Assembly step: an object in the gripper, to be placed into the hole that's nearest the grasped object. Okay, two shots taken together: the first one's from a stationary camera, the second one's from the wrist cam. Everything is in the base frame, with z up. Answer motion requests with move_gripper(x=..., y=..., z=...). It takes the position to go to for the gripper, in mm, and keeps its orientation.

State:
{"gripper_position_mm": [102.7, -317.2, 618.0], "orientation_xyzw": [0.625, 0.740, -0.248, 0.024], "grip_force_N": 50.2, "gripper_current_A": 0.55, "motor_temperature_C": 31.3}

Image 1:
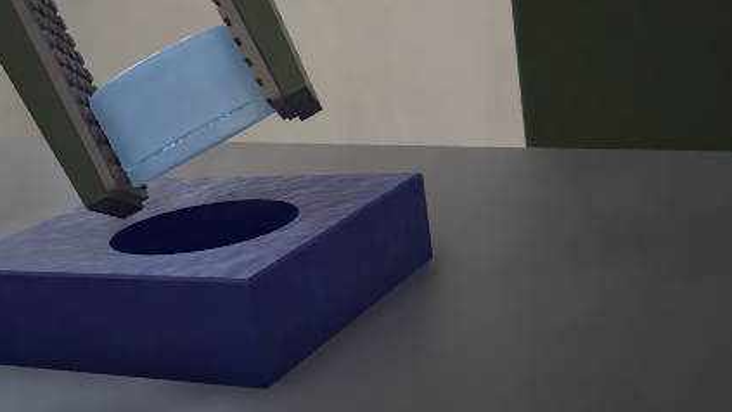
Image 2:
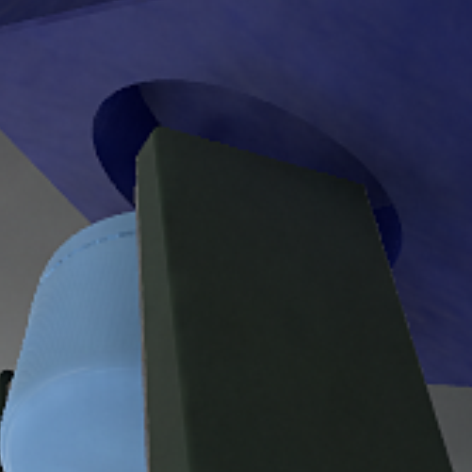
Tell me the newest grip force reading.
50.2 N
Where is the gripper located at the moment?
[102.7, -317.2, 618.0]
